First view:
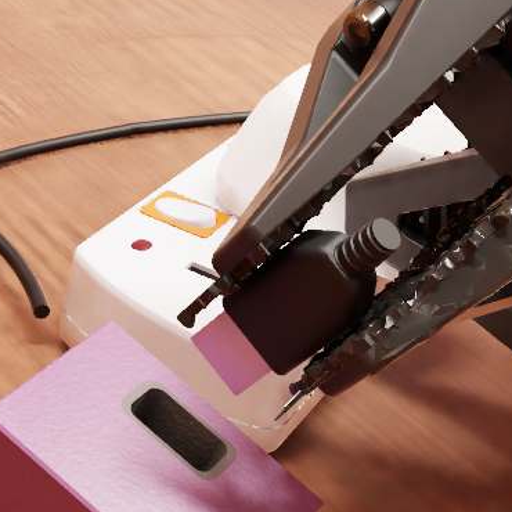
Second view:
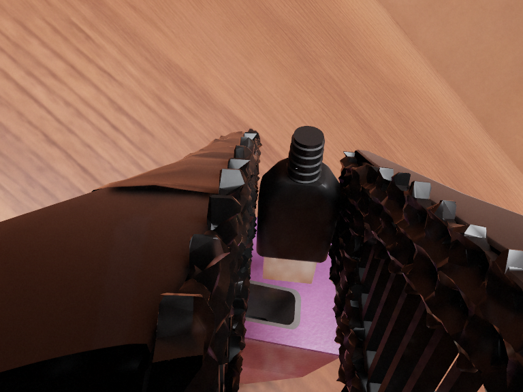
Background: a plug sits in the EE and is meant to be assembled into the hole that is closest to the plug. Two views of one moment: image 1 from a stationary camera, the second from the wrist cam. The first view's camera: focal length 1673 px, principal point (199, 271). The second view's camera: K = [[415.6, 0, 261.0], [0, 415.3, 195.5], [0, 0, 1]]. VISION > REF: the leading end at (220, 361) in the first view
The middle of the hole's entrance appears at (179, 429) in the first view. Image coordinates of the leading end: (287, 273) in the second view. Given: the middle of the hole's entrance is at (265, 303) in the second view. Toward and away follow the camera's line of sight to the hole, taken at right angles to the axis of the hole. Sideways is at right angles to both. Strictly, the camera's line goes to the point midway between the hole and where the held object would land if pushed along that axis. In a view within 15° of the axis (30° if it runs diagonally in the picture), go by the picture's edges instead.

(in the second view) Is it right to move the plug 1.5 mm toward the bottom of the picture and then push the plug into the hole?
Not yet. Tilt the plug's rear end 13.4 degrees to the right and 8.2 degrees toward the bottom of the picture, pivoting on its leading end. Then make that move, and push it straight in.

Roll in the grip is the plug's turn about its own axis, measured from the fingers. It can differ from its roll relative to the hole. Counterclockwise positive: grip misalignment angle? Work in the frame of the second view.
-2.4°
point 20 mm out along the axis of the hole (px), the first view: (231, 351)
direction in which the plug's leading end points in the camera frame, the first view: [-0.54, 0.46, 0.71]
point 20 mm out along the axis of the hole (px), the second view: (288, 275)
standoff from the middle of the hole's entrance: 18.2 mm
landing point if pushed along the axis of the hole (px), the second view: (266, 298)
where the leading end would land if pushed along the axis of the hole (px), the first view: (173, 431)

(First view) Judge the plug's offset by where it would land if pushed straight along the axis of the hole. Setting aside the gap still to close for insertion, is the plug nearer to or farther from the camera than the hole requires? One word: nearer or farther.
nearer

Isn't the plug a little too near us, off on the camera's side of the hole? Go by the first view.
Yes
